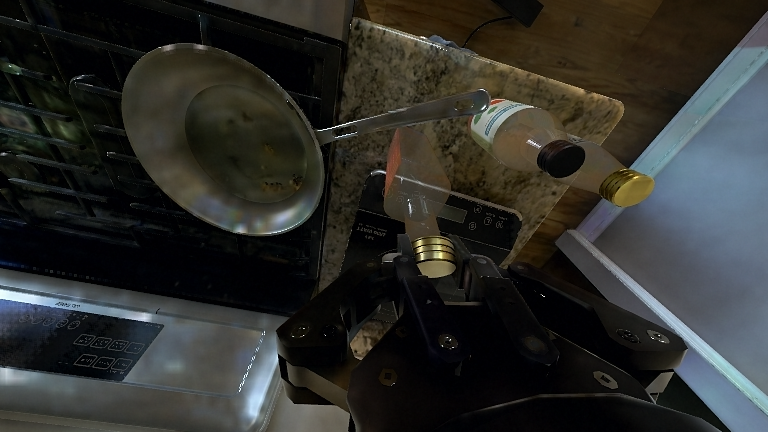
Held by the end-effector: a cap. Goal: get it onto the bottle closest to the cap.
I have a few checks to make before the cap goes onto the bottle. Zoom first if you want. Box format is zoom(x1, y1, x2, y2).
zoom(380, 200, 480, 300)
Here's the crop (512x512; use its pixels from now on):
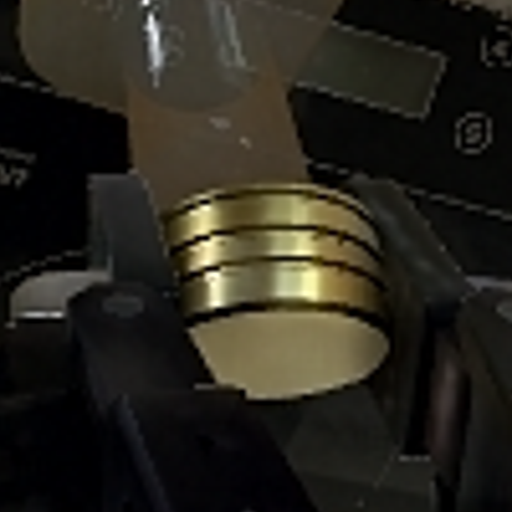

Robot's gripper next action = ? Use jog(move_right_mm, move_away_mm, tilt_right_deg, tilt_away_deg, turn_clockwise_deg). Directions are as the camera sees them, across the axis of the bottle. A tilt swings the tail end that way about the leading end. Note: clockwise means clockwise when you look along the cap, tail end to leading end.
jog(-3.5, -0.2, 4, -21, 0)
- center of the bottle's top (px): (225, 215)
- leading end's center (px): (256, 239)
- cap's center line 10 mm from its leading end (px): (264, 309)
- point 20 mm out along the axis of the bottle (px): (243, 319)
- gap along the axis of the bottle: 5.7 mm
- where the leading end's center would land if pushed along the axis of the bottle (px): (250, 212)
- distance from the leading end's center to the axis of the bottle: 3.5 mm
